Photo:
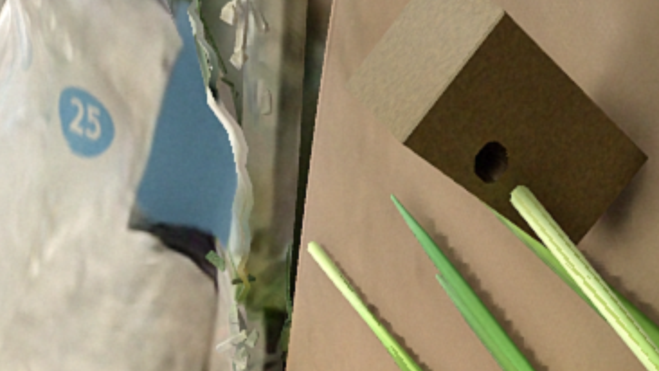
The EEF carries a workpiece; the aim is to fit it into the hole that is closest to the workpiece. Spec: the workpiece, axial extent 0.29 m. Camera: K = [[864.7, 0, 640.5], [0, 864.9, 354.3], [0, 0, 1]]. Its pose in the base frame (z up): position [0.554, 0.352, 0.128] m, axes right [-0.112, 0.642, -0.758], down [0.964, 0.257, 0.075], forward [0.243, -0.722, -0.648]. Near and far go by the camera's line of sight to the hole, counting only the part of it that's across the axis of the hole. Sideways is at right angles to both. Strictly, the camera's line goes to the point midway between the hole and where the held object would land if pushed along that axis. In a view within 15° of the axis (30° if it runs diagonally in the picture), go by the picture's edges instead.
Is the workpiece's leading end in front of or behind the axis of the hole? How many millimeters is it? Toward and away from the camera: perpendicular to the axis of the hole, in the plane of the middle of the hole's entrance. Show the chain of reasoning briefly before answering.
Leading end at [518, 193], hole at [491, 162]
Gap along the axis ≈ 1.0 mm
Pushed straight in, it lands at [515, 191]
Its miss has a component of 37.2 px away from the viewer
Scale that way ≈ 4.08 px/mm
Offset = 37.2 / 4.08 = 9.1 mm
=> behind, 9.1 mm

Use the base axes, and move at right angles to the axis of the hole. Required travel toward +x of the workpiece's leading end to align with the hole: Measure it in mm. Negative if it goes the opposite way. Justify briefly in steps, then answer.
Move toward the bottom of the picture ≈ -1.0 mm, along [0.80, -0.28, 0.54]
Move away from the viewer ≈ -9.1 mm, along [0.51, -0.18, -0.84]
x: -1.0 × 0.8 + -9.1 × 0.51 = -5.4 mm
=> -5.4

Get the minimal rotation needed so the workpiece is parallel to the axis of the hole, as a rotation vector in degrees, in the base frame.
[-5, 2, 3]

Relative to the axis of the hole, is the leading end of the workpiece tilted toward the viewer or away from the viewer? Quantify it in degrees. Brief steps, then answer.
If it were straight, the workpiece would be seen about 40° from end-on
It's seen about 38° from end-on
Its tail end leans 40 - 38 = 2° toward the viewer, so its leading end points away from the viewer
=> away, 2°

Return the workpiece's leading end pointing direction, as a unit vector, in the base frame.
[-0.37, -0.92, -0.08]

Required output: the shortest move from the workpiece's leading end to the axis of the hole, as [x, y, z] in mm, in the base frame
[-5.4, 1.9, 7.1]

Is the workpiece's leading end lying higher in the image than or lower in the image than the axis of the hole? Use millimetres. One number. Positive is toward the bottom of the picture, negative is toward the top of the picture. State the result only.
1.0

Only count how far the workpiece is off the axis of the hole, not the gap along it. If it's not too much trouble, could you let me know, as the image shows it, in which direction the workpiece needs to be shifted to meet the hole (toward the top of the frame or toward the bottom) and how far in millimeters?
Toward the top of the frame, 1.0 mm

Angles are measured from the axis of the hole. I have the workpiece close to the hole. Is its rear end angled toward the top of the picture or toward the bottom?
Bottom

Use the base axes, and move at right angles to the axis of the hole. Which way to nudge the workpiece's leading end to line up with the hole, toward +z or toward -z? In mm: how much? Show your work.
Move toward the bottom of the picture ≈ -1.0 mm, along [0.80, -0.28, 0.54]
Move away from the viewer ≈ -9.1 mm, along [0.51, -0.18, -0.84]
z: -1.0 × 0.54 + -9.1 × -0.84 = 7.1 mm
=> +z, 7.1 mm
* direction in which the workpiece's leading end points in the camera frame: [-0.49, -0.60, 0.63]
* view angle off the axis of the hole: 37°
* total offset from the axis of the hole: 9.2 mm
